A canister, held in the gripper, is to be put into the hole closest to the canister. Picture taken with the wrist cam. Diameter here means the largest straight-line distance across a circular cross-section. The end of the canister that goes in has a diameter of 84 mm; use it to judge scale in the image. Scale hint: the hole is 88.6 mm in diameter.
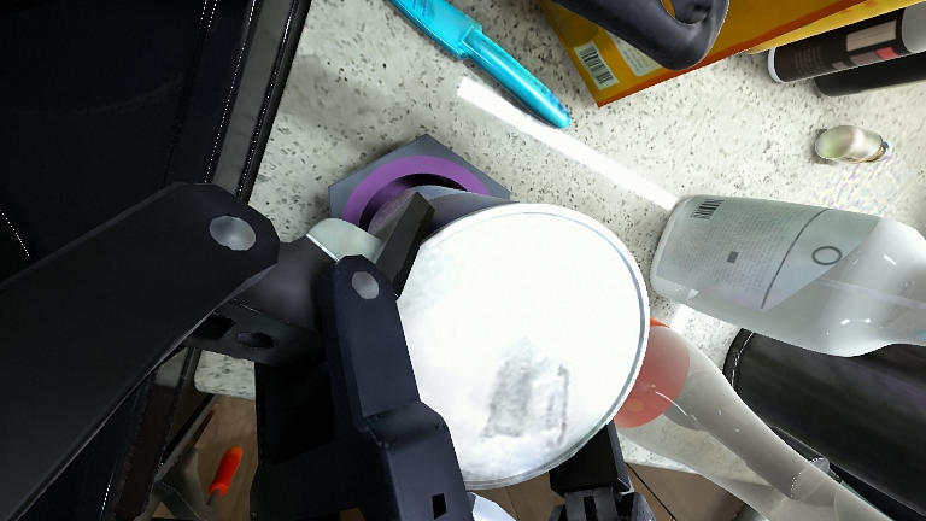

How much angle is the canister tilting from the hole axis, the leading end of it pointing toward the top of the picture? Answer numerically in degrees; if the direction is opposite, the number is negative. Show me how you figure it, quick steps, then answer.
Leading end at [430, 250]
50 mm back along its center line: [446, 270]
If it were straight, that would be at [445, 271]
The difference has a component of 0.4 px toward the top of the picture
At about 1.84 px/mm, that's 0.4 / 1.84 = 0.2 mm
Its tail end leans asin(0.2 / 50) = 0° that way
=> 0
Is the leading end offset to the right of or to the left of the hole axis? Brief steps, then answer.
Leading end at [430, 250], hole at [425, 241]
Gap along the axis ≈ 5.8 mm
Pushed straight in, it lands at [429, 248]
Its miss has a component of 3.3 px to the right
Scale that way ≈ 1.47 px/mm
Offset = 3.3 / 1.47 = 2.2 mm
=> Right
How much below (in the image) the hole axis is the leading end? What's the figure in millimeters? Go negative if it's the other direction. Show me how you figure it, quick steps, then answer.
Leading end at [430, 250], hole at [425, 241]
Gap along the axis ≈ 5.8 mm
Pushed straight in, it lands at [429, 248]
Its miss has a component of 7.1 px toward the bottom of the picture
Scale that way ≈ 1.44 px/mm
Offset = 7.1 / 1.44 = 4.9 mm
=> +4.9
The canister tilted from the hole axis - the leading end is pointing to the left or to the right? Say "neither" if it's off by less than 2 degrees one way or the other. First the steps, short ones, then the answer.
Leading end at [430, 250]
50 mm back along its center line: [446, 270]
If it were straight, that would be at [445, 271]
The difference has a component of 0.9 px to the right
At about 1.89 px/mm, that's 0.9 / 1.89 = 0.5 mm
Its tail end leans asin(0.5 / 50) = 1° that way, so its leading end points to the left
=> neither
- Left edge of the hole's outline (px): [356, 244]
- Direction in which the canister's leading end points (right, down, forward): [-0.26, -0.25, 0.93]
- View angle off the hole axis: 14 degrees
